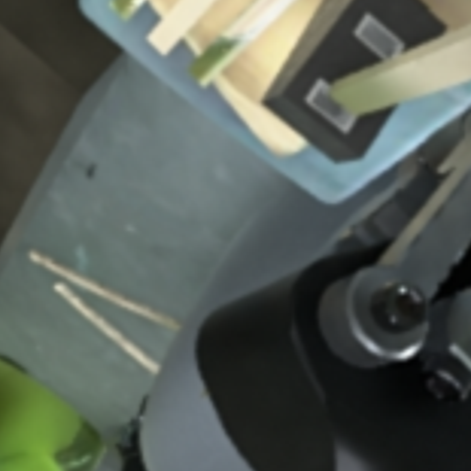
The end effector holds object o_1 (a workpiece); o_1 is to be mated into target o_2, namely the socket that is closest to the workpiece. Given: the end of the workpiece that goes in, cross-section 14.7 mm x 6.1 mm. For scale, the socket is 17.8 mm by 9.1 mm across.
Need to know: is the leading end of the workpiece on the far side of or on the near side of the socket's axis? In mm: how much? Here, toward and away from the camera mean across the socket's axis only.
1.6 mm to the far side
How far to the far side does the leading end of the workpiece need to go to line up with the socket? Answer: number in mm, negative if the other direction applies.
-1.6
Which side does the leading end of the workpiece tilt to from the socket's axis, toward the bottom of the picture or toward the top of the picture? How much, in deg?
0°
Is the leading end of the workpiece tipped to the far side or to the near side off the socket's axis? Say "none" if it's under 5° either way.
none
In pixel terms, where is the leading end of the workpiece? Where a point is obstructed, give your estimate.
[343, 99]
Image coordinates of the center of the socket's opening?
[333, 105]
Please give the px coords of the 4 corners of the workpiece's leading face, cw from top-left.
[333, 82], [361, 104], [354, 116], [325, 94]
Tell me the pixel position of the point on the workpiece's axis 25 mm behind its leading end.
[369, 90]
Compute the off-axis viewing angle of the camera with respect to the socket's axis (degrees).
23
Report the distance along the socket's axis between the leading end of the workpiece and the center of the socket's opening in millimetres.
Can't tell exactly at this size: about 0 to 18 mm. A closer look would help.
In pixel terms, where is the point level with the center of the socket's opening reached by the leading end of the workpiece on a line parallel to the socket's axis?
[335, 102]
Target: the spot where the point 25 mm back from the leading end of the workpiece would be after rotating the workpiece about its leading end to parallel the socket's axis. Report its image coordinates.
[369, 90]
